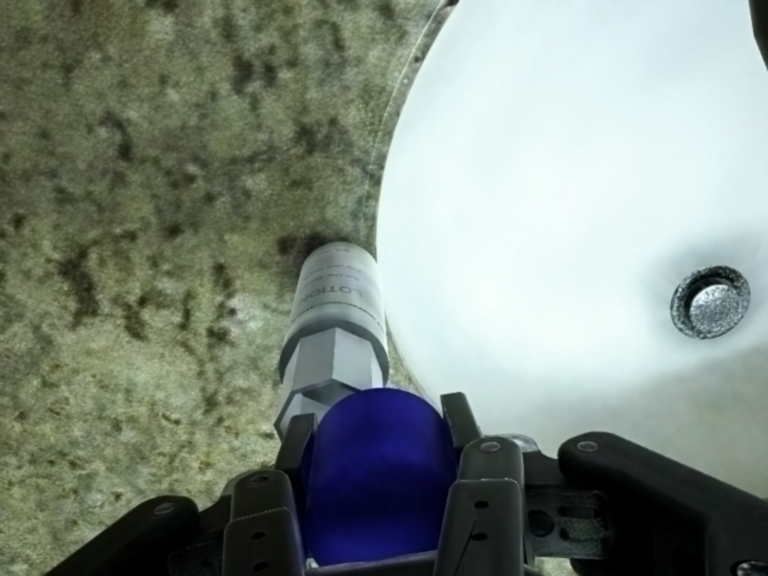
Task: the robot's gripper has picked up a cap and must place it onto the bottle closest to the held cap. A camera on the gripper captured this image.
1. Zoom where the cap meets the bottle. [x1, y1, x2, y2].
[150, 166, 560, 576]
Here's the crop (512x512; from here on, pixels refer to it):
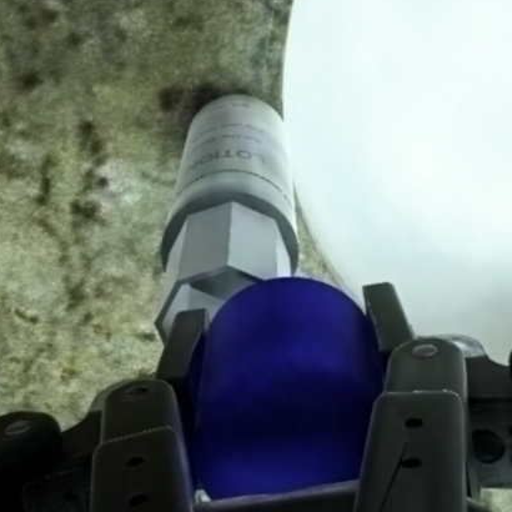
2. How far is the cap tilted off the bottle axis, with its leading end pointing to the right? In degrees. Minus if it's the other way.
1
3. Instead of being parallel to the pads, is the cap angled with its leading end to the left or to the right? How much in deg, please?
Right, 1°
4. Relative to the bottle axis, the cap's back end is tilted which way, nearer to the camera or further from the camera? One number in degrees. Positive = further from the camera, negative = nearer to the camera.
-1
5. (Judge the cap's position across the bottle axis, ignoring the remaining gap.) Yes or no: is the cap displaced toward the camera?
No
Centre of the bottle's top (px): (224, 327)
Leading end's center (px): (289, 352)
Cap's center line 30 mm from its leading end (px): (293, 450)
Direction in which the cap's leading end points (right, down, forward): [-0.02, -0.34, 0.94]
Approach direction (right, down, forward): [-0.04, -0.36, 0.93]
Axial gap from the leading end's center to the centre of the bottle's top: 7.7 mm
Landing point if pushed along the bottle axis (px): (288, 332)
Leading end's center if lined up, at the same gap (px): (223, 348)
